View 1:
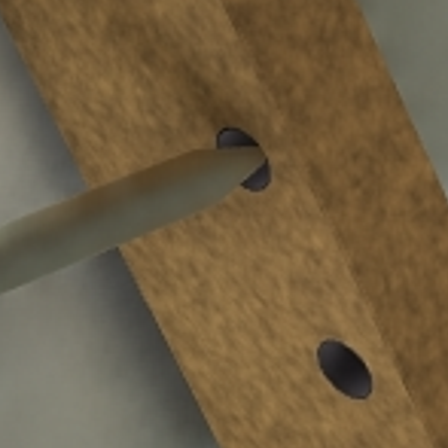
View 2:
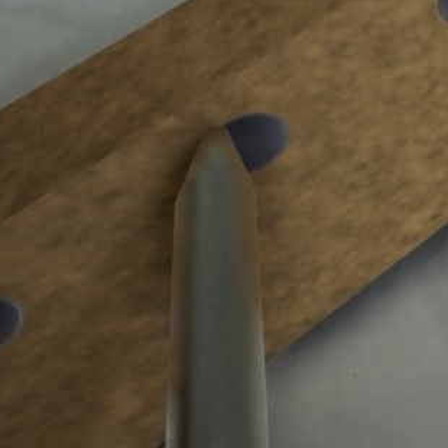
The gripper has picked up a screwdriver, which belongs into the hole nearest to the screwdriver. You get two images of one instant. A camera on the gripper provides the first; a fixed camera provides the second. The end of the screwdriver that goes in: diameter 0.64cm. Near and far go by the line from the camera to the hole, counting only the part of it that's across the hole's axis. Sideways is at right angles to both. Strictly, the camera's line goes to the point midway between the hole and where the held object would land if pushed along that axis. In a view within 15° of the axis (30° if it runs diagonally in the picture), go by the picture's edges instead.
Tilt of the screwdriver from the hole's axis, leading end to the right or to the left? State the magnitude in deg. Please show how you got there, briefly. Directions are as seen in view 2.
Leading end at x=215, y=133
20 mm back along its center line: x=218, y=319
If it were straight, that would be at x=256, y=286
The difference has a component of 47.4 px to the left
At about 15.09 px/mm, that's 47.4 / 15.09 = 3.1 mm
Its back end leans asin(3.1 / 20) = 9° that way, so its leading end points to the right
Final answer: right, 9°
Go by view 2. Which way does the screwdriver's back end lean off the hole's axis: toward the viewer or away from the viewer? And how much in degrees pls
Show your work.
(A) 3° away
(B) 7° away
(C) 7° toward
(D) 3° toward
Leading end at x=215, y=133
20 mm back along its center line: x=218, y=319
If it were straight, that would be at x=256, y=286
The difference has a component of 18.2 px away from the viewer
At about 8.01 px/mm, that's 18.2 / 8.01 = 2.3 mm
Its back end leans asin(2.3 / 20) = 7° that way, so its leading end points toward the viewer
Final answer: B
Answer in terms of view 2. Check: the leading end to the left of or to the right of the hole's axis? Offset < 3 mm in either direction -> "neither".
neither
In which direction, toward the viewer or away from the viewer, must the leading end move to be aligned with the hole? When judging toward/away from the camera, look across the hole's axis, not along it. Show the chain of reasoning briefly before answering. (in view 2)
View 2: leading end at x=215, y=133, hole at x=247, y=144
View 1: leading end at x=259, y=155, hole at x=242, y=159
Let g be the gap along the axis, d the offset away from view 2's camera, and s the offset to the right in view 2
s ≈ -2.4 mm
In view 2 it looks -2.2 mm out along the axis: 0.67 g + 0.74 d + 0.01 s = -2.2
In view 1 it looks 0.7 mm across the axis (down is positive): -0.63 d + 0.78 s = 0.7
Solving: g = 1.3 mm, d = -4.1 mm
Final answer: away
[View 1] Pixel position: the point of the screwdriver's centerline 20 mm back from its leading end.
x=111, y=215
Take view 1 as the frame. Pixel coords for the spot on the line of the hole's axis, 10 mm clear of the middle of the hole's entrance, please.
x=181, y=204
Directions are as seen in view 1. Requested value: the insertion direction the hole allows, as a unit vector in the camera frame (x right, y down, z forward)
[0.70, -0.48, 0.53]
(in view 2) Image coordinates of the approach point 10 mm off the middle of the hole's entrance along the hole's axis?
x=267, y=211
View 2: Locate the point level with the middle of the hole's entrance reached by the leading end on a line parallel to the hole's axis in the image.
x=213, y=125
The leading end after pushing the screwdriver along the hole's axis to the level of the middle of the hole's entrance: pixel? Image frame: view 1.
x=267, y=149
